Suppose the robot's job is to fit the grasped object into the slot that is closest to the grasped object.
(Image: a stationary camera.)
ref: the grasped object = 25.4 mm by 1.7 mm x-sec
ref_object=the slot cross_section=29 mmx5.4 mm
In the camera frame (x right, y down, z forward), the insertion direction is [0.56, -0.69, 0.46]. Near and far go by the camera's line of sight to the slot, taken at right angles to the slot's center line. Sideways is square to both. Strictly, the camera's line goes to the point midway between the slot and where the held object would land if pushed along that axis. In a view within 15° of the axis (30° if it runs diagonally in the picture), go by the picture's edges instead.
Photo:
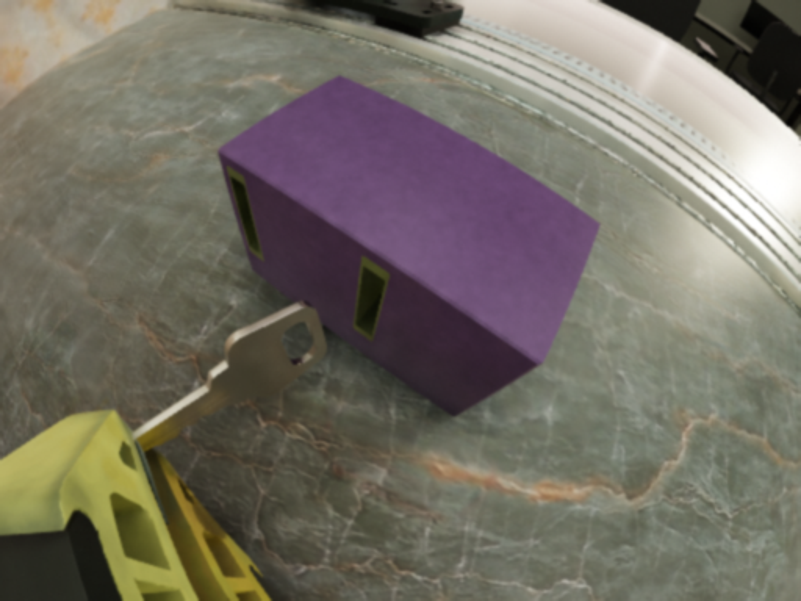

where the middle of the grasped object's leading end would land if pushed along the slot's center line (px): x=358, y=285
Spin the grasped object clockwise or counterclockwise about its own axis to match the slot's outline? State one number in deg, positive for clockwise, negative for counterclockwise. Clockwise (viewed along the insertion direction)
11
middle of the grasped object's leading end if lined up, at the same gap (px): x=333, y=347
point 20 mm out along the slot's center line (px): x=311, y=373
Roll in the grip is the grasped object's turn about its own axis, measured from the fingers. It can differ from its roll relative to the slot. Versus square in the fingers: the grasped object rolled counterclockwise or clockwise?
clockwise
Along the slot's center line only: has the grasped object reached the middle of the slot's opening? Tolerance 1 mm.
no
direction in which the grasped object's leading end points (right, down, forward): [0.78, -0.50, 0.38]
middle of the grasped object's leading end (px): x=321, y=327
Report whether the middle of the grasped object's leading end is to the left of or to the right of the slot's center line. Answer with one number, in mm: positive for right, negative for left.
-5
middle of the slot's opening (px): x=367, y=306
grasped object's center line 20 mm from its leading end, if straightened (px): x=256, y=403
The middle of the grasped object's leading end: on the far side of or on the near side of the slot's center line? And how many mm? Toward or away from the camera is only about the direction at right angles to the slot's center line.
5 mm to the near side
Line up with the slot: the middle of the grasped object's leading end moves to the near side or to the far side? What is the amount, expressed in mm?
5 mm to the far side
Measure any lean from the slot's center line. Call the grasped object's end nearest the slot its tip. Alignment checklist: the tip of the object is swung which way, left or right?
right
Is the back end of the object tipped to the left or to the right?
left
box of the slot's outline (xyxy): [355, 265, 385, 336]
